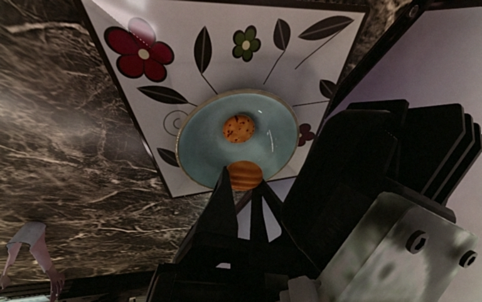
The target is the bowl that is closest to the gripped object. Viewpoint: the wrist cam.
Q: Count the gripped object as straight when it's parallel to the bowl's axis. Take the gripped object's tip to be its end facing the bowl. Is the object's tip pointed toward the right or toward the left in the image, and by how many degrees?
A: Toward the right, 11°

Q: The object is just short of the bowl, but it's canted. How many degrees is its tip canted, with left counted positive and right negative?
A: -11°

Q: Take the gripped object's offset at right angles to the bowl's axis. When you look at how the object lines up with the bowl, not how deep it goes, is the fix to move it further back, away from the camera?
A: No

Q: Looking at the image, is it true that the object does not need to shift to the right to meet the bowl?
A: No

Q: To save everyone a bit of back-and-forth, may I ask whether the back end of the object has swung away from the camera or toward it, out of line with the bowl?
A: Toward

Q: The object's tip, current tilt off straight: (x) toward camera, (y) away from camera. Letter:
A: y

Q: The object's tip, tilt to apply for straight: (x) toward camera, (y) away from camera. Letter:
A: x
